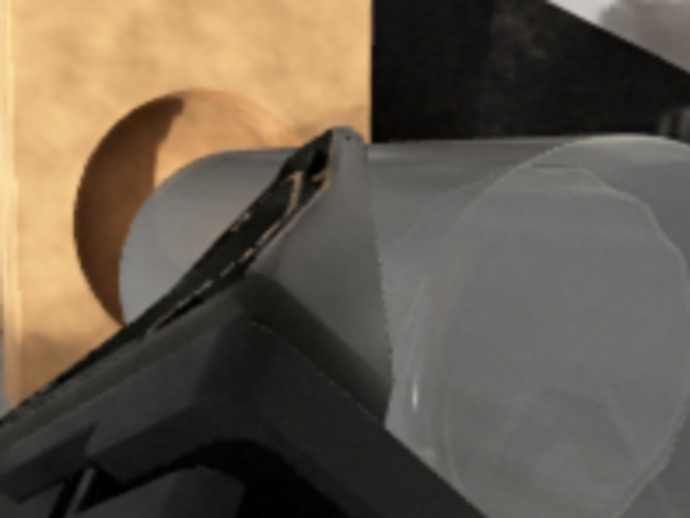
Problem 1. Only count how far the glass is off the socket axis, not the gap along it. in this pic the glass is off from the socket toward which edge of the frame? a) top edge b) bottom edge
b
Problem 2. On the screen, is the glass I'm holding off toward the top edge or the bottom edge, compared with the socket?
bottom
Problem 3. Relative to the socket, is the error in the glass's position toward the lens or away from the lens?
Away from the lens
